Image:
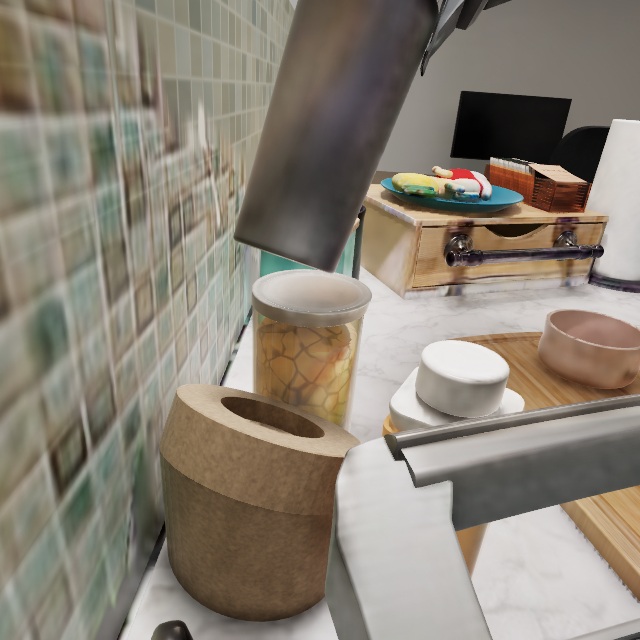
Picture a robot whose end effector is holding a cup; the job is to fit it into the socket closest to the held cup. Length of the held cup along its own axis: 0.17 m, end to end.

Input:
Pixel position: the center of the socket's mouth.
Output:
[273, 416]
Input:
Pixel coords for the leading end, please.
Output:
[283, 257]
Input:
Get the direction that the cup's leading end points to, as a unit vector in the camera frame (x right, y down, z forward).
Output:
[-0.32, 0.94, 0.08]
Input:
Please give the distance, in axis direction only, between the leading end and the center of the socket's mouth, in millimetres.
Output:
103.7
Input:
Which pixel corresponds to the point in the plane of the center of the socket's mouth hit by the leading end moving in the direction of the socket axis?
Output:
[233, 407]
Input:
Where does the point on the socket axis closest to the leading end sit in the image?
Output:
[321, 272]
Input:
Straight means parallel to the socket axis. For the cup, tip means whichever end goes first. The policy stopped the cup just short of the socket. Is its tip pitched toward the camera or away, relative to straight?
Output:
Its tip is pitched away from the camera.
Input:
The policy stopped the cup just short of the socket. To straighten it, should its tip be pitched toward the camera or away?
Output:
Its tip should be pitched toward the camera.
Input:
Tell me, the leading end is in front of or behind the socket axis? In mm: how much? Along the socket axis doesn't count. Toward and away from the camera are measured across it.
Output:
Can't tell exactly from this view: probably between 20.0 mm in front and 6.0 mm in front. I'd look again from closer, or from another side.
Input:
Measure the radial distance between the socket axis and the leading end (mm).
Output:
30.1
